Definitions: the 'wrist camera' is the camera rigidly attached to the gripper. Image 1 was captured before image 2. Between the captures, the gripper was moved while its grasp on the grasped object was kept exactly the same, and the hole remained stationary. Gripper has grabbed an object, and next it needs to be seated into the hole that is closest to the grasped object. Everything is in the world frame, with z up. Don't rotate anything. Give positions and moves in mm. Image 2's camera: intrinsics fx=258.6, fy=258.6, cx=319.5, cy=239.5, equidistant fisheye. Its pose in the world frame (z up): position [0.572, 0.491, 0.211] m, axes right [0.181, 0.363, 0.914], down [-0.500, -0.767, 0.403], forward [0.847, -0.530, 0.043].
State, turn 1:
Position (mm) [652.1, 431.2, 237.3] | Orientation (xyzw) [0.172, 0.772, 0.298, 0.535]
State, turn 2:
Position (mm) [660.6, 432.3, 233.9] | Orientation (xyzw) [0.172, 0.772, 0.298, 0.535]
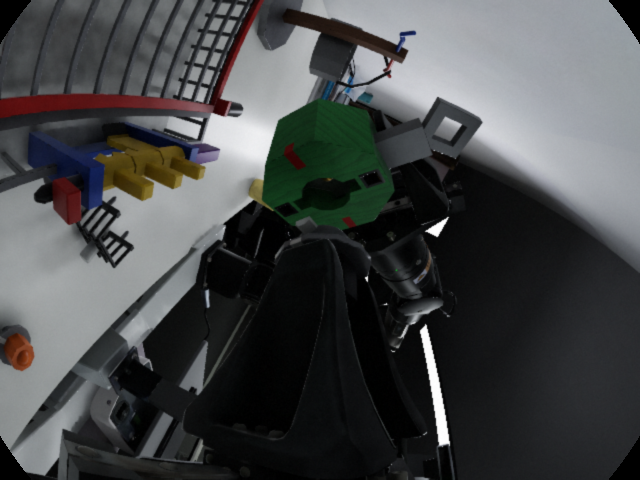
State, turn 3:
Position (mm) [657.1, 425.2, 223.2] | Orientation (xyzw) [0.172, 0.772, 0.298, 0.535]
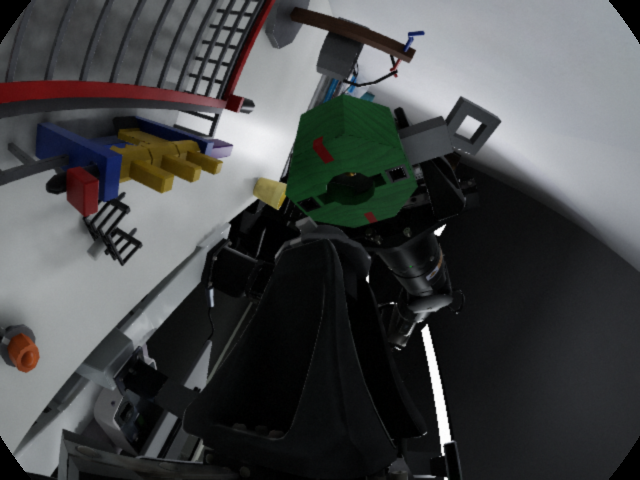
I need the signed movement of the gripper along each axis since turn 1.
[5.0, -6.0, -14.1]
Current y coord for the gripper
425.2
